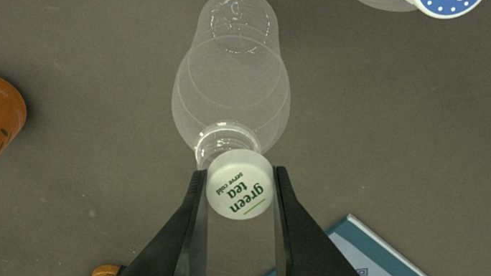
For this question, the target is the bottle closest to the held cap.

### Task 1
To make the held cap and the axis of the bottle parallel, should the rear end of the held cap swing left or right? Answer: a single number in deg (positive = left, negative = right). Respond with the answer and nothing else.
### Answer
0
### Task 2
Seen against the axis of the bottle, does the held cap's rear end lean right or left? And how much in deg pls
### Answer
0°
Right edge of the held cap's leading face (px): x=273, y=179
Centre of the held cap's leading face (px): x=240, y=177
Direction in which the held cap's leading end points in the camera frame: [-0.07, -0.43, 0.90]
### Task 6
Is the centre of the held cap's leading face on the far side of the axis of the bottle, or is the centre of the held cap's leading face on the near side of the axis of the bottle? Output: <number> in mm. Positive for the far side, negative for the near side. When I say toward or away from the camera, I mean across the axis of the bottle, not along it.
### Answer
3
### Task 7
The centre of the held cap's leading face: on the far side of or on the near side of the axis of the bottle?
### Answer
Far side
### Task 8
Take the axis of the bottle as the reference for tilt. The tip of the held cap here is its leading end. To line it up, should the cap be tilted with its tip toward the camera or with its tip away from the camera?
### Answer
Tilt it 5° with its tip toward the camera.
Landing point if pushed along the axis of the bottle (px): x=240, y=176
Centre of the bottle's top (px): x=225, y=170
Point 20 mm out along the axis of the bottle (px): x=223, y=199
